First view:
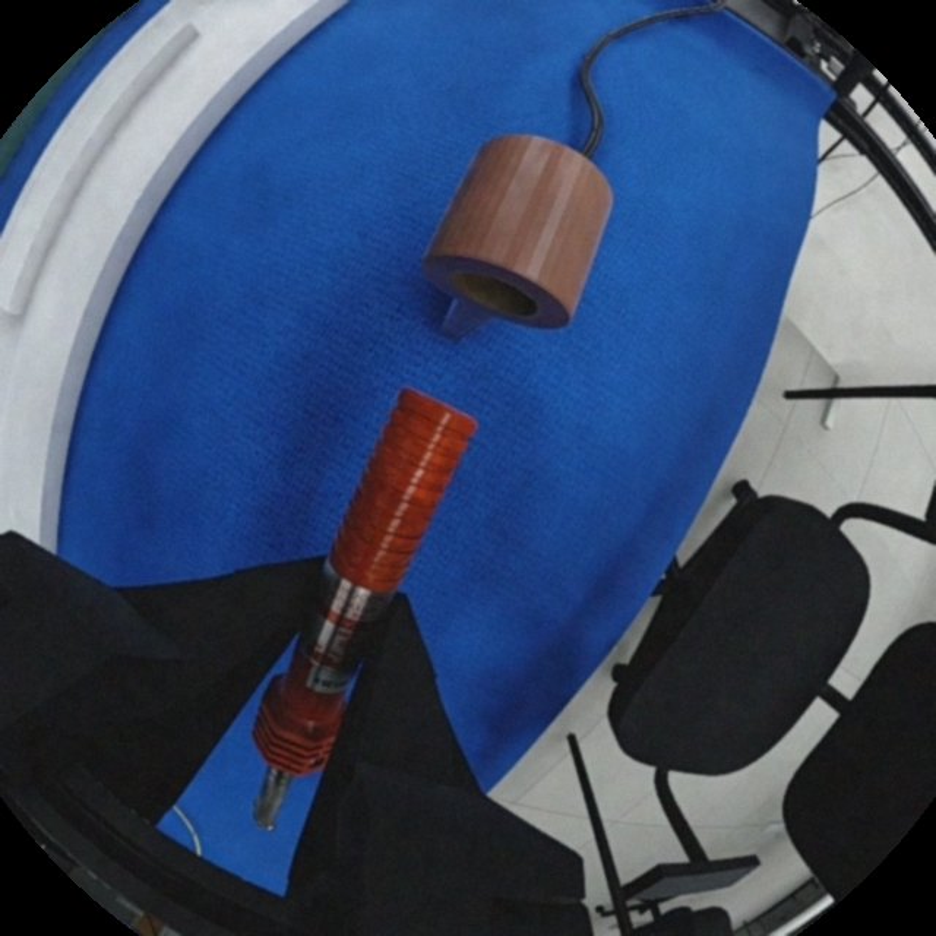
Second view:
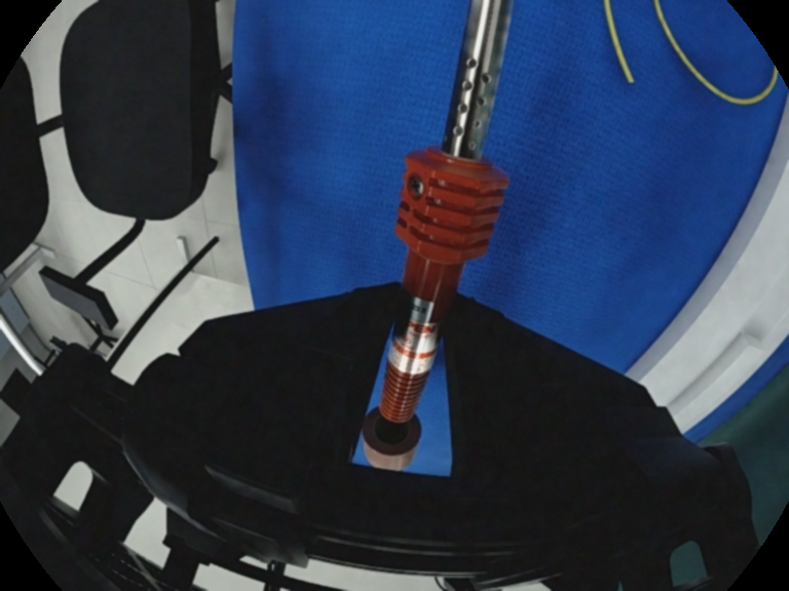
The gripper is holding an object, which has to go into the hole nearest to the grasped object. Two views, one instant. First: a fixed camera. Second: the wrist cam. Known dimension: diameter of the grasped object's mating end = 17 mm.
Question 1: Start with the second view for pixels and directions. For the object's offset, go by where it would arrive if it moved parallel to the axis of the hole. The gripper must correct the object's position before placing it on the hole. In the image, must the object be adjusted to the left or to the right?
To the left

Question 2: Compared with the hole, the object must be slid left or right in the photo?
Left

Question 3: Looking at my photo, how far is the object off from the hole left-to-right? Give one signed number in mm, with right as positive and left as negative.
+1.9 mm

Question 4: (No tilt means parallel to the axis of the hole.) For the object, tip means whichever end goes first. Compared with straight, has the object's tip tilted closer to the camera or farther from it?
Closer to the camera.

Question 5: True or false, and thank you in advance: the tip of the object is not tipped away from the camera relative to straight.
True

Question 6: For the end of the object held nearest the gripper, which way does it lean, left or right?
right

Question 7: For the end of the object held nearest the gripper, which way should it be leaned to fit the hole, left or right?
left

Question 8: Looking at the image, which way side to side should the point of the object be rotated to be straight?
Right
